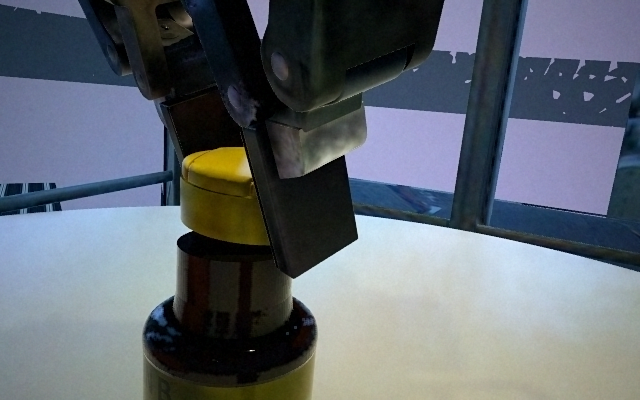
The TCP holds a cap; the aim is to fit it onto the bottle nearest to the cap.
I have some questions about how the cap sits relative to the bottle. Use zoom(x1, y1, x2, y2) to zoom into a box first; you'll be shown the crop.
zoom(130, 90, 410, 370)
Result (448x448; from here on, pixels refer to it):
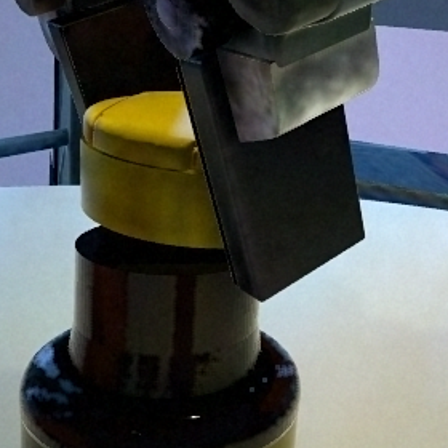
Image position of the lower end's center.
(200, 206)
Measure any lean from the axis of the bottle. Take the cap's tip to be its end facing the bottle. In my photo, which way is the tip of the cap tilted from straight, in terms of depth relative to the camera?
Away from the camera
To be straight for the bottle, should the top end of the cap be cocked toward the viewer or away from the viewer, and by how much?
Away from the viewer, 3°
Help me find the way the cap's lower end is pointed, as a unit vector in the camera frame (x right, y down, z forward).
[-0.12, 0.96, 0.26]
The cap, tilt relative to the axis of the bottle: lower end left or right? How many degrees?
2 degrees left
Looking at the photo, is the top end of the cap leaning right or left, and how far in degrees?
Right, 2°
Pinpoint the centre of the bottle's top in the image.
(171, 243)
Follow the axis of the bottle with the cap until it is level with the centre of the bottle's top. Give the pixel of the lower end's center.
(198, 246)
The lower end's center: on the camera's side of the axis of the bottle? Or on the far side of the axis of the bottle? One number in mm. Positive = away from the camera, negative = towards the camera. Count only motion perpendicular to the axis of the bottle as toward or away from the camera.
-1
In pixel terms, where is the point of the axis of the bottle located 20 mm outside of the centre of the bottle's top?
(176, 130)
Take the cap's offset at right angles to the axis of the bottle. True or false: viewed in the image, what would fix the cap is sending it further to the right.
False
